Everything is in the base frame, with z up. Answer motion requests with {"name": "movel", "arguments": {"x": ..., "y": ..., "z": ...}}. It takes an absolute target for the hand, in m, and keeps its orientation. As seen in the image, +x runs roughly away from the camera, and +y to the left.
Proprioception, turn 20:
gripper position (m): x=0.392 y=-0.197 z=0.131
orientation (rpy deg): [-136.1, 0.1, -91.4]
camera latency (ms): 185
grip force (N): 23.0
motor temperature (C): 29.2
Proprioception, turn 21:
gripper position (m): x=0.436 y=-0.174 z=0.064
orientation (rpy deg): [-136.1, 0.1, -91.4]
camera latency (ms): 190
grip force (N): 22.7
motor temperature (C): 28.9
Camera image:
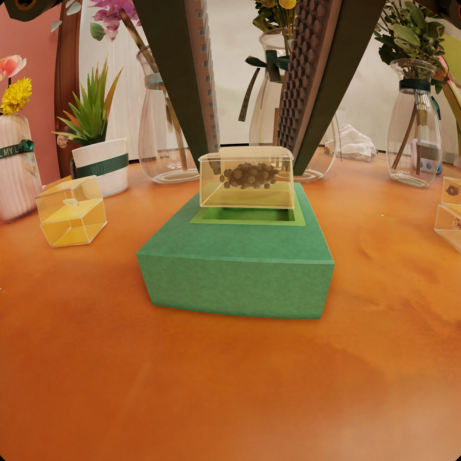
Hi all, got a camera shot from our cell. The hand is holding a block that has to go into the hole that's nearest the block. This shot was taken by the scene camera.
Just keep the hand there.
{"name": "movel", "arguments": {"x": 0.436, "y": -0.174, "z": 0.064}}
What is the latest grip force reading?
22.7 N
